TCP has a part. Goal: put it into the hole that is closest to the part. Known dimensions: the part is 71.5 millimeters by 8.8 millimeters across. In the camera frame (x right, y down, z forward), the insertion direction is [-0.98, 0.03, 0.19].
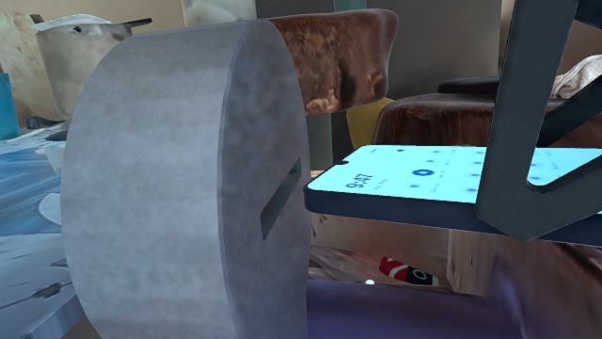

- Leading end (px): (333, 171)
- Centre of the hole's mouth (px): (285, 189)
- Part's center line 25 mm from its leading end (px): (389, 175)
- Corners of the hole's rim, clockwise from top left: (300, 156), (301, 175), (263, 242), (259, 214)
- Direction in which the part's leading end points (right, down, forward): [-0.88, -0.05, 0.48]

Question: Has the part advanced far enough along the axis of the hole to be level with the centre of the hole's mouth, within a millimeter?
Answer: No
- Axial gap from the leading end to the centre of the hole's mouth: 18.9 mm
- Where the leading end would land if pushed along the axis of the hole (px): (292, 173)

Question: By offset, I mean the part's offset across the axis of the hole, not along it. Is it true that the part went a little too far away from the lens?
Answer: Yes

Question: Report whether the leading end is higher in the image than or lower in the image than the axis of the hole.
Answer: Higher

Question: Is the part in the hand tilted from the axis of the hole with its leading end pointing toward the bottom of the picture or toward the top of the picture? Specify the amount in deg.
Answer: 5.1° up

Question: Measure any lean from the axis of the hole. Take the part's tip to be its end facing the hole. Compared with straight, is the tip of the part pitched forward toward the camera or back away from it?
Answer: The tip is pitched back away from the camera.
